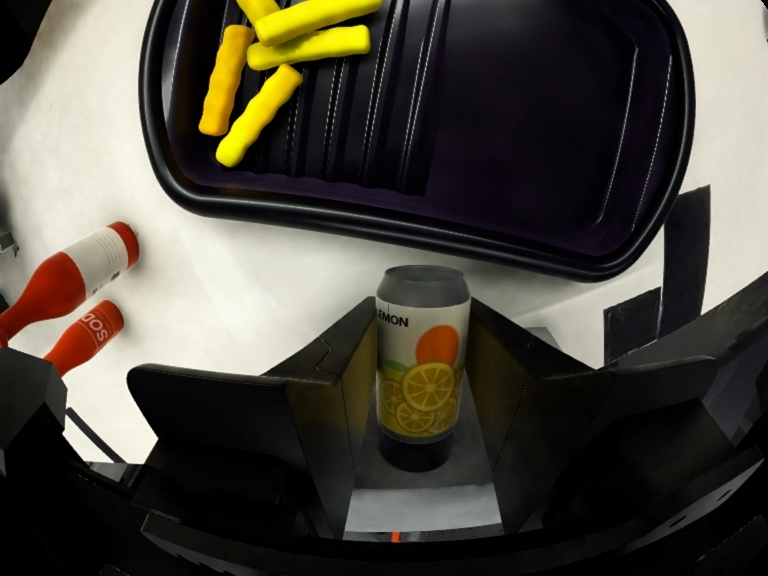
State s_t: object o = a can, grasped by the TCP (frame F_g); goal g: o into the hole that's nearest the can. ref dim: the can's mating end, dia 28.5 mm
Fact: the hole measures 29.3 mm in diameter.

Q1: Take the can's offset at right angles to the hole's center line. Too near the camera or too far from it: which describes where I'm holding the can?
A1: Too far from it.

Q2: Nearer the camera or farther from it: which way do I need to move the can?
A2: Nearer the camera.

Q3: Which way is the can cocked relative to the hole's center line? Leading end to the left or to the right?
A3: right

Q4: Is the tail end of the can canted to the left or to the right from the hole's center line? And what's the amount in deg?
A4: left, 2°

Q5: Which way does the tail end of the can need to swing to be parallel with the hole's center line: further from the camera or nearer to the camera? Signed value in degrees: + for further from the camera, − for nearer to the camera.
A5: -12
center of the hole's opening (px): (415, 439)
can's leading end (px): (417, 419)
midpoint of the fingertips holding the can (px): (416, 311)
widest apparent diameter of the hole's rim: 79 px
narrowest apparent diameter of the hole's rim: 62 px
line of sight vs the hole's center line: 37°
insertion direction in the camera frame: [0.00, 0.89, 0.46]
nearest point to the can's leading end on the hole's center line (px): (417, 423)
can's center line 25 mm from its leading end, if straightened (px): (422, 367)
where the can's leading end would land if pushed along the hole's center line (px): (415, 435)
